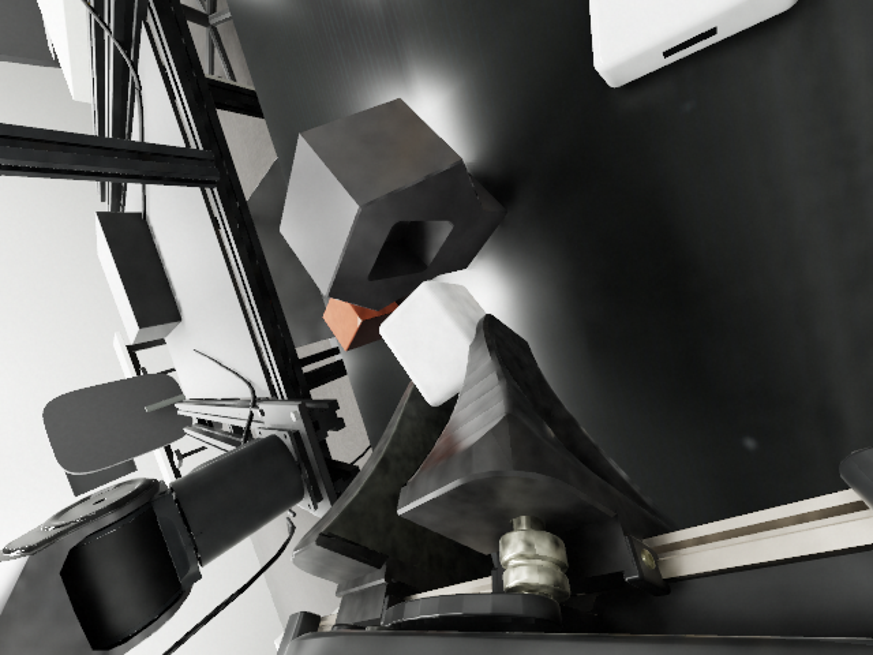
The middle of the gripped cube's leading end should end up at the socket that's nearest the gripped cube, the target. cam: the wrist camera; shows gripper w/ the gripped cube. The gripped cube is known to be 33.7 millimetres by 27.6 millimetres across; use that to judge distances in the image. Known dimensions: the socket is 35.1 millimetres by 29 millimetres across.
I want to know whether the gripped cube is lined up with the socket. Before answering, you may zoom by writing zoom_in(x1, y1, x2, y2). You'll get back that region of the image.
zoom_in(280, 170, 490, 380)
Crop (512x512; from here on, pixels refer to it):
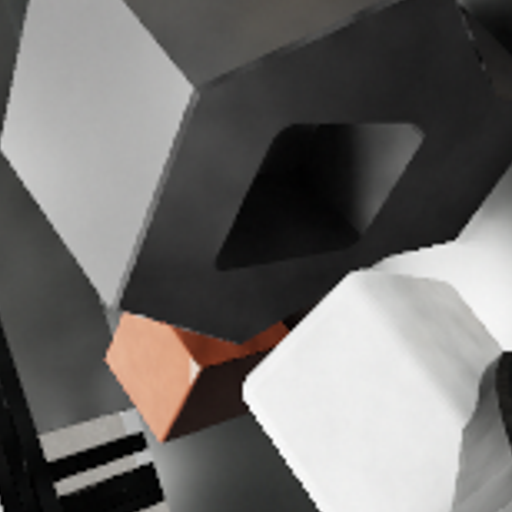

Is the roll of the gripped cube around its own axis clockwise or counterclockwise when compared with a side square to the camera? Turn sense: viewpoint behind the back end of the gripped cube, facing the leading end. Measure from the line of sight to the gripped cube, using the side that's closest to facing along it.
Counterclockwise

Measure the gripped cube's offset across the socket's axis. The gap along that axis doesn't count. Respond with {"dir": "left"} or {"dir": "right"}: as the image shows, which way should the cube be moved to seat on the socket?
{"dir": "right"}

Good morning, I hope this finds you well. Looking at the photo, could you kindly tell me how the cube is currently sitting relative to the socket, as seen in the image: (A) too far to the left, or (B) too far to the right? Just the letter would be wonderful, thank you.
A

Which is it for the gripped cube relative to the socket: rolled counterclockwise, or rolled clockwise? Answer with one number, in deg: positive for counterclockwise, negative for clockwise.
-18.4

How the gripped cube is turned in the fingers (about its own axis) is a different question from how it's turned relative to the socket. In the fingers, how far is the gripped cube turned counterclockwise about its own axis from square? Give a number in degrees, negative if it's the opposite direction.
-9.3

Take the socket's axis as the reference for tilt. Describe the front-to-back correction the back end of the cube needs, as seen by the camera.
Leaning toward the camera

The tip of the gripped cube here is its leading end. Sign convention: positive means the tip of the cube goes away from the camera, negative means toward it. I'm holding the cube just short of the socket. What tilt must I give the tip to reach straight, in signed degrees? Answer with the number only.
3.0

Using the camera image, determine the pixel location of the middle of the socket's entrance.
[324, 196]

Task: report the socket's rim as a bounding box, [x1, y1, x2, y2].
[208, 122, 433, 274]

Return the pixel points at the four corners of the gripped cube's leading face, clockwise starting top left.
[354, 260], [444, 274], [340, 373], [231, 386]

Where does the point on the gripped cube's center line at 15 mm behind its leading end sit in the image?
[402, 401]

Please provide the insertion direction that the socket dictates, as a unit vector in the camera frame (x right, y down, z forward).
[-0.60, -0.75, 0.27]

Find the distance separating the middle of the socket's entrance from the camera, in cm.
13.1 cm

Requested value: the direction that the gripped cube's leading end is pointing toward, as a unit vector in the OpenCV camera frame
[-0.58, -0.78, 0.22]

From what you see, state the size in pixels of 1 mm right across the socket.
6.1

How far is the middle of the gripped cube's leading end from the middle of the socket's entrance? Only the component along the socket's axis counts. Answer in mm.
20.0 mm

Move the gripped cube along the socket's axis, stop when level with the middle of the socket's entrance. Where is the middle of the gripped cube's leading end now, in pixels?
[274, 236]
